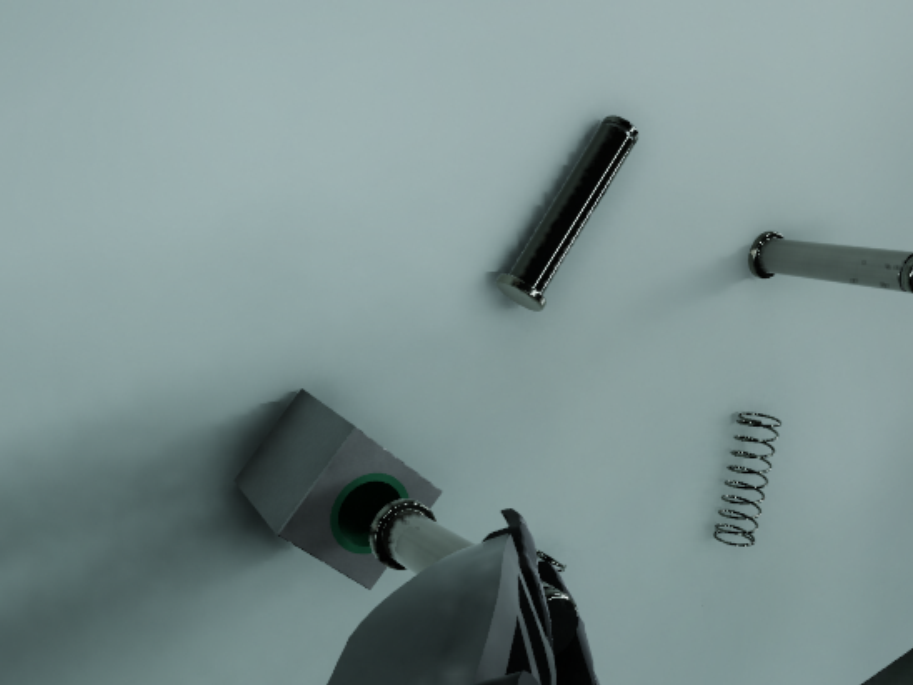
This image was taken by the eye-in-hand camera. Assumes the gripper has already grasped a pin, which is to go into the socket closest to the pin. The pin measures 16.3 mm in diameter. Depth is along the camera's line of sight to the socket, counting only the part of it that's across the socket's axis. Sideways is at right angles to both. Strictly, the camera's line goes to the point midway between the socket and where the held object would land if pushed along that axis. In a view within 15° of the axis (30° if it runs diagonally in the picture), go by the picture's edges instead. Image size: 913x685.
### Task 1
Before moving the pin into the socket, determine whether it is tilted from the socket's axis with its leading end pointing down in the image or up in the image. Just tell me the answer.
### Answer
down

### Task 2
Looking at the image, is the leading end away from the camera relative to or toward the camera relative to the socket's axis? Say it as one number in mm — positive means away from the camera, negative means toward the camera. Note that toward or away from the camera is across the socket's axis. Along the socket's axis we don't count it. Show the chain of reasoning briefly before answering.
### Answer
Leading end at x=401, y=532, socket at x=370, y=514
Gap along the axis ≈ 20.5 mm
Pushed straight in, it lands at x=365, y=501
Its miss has a component of 12.7 px toward the camera
Scale that way ≈ 3.37 px/mm
Offset = 12.7 / 3.37 = 3.8 mm
Final answer: -3.8

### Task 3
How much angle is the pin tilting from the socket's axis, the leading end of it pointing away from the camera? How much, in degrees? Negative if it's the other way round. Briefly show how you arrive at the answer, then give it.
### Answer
If it were straight, the pin would be seen about 35° from end-on
It's seen about 30° from end-on
Its tail end leans 35 - 30 = 5° toward the camera, so its leading end points away from the camera
Final answer: 5
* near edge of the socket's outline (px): x=348, y=493
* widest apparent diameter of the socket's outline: 71 px
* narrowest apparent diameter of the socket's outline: 59 px
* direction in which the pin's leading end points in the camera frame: [-0.44, -0.21, 0.88]
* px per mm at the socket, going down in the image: 4.0
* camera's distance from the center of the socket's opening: 20.4 cm
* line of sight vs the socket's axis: 33°
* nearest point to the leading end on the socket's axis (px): x=406, y=546
